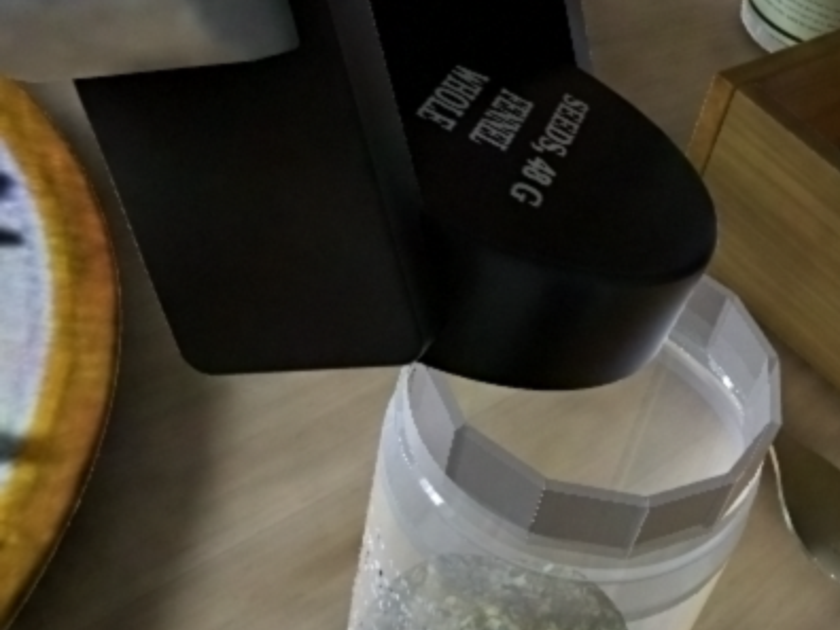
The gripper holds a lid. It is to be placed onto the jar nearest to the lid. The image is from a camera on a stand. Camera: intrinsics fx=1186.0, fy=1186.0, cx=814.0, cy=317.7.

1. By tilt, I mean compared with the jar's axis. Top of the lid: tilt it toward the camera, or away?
Toward

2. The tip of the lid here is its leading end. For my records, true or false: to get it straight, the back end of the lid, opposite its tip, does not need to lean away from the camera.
True

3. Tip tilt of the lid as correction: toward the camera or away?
As correction, the tip should be tilted 12° away from the camera.

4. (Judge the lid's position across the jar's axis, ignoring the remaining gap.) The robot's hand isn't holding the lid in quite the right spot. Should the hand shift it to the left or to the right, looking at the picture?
It should shift it to the right.

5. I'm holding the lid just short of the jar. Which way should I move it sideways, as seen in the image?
Right.

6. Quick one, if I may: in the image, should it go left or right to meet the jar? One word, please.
right

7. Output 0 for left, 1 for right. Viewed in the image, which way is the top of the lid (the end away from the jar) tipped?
1

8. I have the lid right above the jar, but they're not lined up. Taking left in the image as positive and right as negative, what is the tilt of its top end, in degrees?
-10°

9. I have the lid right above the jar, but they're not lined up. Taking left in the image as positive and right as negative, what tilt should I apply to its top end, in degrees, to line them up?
10°
